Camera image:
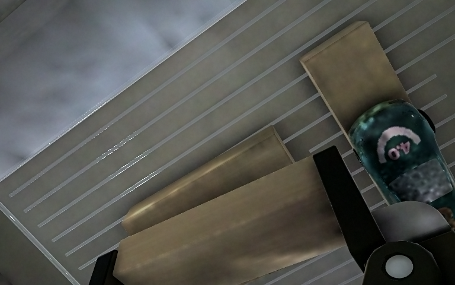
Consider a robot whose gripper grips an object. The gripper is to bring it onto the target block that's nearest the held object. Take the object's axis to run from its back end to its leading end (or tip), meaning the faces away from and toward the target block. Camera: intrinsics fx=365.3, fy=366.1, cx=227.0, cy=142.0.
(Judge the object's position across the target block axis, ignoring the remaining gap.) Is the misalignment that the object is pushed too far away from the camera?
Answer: No

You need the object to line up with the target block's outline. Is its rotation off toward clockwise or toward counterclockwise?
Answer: It's off toward clockwise.

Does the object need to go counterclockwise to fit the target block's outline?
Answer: Yes

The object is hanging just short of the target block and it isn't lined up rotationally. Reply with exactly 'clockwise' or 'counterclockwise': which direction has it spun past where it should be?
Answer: clockwise

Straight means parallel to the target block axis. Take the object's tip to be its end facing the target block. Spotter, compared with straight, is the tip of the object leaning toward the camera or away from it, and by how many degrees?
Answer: Toward the camera, 16°

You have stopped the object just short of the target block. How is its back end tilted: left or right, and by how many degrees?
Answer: Right, 4°

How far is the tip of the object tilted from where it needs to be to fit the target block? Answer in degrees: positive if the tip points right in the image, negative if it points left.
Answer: -4°

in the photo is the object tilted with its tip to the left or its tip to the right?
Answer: left

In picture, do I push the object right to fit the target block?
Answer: No
